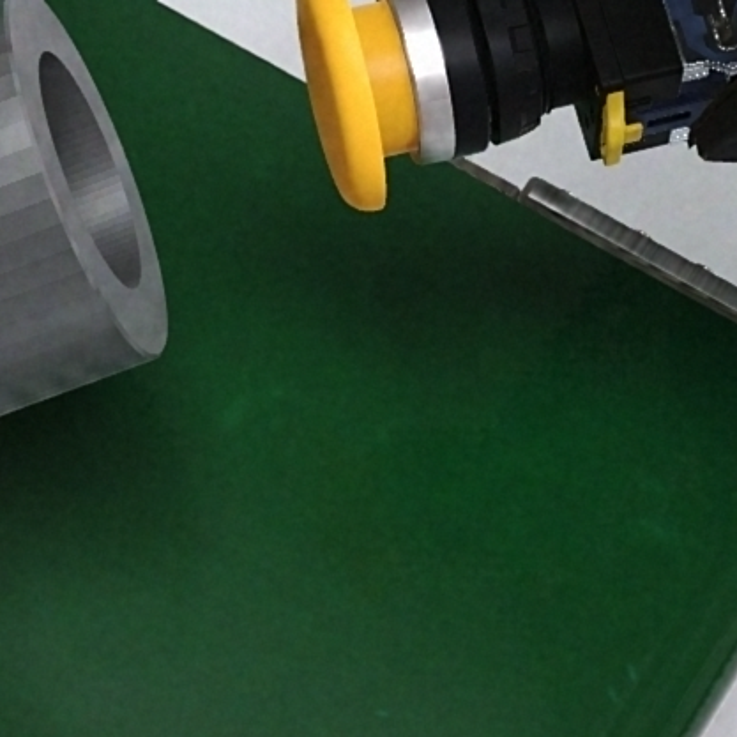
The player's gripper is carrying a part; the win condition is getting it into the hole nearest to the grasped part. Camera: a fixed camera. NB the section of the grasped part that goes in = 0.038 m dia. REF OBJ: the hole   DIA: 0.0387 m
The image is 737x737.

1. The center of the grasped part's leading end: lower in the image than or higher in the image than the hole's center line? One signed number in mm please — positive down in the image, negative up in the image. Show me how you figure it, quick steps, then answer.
Leading end at [317, 94], hole at [90, 170]
Gap along the axis ≈ 37.6 mm
Pushed straight in, it lands at [88, 181]
Its miss has a component of 9.1 px down in the image
Scale that way ≈ 6.59 px/mm
Offset = 9.1 / 6.59 = 1.4 mm
Final answer: 1.4
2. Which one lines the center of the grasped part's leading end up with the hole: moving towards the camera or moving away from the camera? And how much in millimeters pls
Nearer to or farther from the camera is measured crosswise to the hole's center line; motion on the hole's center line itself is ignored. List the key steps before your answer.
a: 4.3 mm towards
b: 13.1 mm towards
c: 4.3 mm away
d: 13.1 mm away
Leading end at [317, 94], hole at [90, 170]
Gap along the axis ≈ 37.6 mm
Pushed straight in, it lands at [88, 181]
Its miss has a component of 5.7 px towards the camera
Scale that way ≈ 1.34 px/mm
Offset = 5.7 / 1.34 = 4.3 mm
Final answer: c
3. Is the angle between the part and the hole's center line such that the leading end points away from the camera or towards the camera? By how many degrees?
14° towards
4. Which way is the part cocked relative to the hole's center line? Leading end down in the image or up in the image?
up
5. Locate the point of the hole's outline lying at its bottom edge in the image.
[135, 288]
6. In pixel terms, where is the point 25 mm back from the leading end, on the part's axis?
[478, 57]
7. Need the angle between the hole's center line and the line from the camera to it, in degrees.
78
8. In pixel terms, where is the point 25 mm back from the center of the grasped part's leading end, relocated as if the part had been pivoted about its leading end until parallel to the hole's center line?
[473, 36]
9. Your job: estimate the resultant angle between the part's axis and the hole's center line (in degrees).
16
